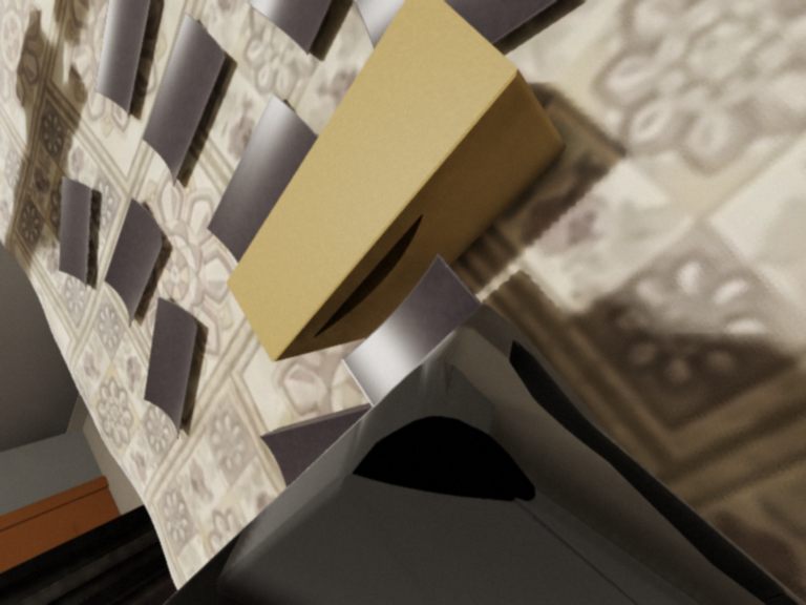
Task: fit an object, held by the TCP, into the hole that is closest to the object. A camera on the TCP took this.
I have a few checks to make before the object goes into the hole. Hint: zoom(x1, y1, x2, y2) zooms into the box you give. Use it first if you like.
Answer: zoom(250, 110, 520, 380)
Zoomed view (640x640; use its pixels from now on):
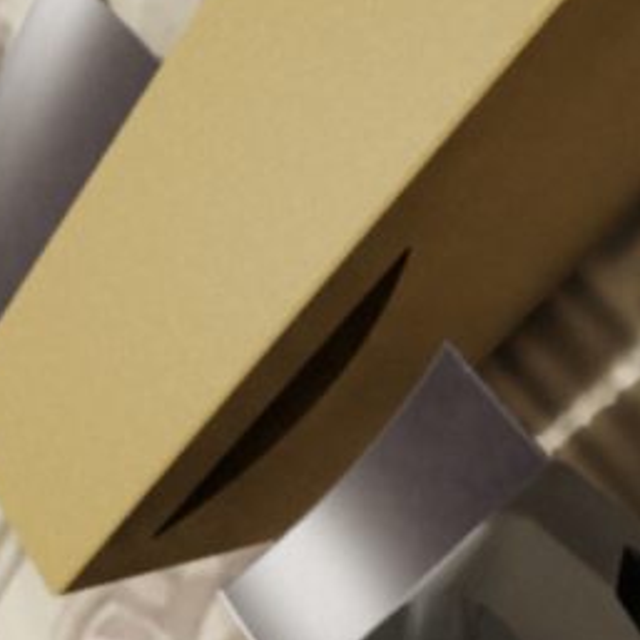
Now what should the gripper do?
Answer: Shift the object 6.4 mm to the near side. Then push it straight in.
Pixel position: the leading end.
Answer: [334, 474]
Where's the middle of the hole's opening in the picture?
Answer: [289, 407]
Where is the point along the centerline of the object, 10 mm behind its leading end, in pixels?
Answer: [379, 535]
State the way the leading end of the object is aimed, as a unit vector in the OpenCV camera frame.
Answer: [-0.58, -0.75, 0.32]
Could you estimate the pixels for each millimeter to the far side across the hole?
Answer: 3.0
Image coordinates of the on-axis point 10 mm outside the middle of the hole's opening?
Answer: [335, 470]
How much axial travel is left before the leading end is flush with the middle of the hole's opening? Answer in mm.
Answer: 8.5 mm
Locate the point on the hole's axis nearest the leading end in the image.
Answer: [328, 460]
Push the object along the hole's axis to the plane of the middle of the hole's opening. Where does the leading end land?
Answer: [297, 424]
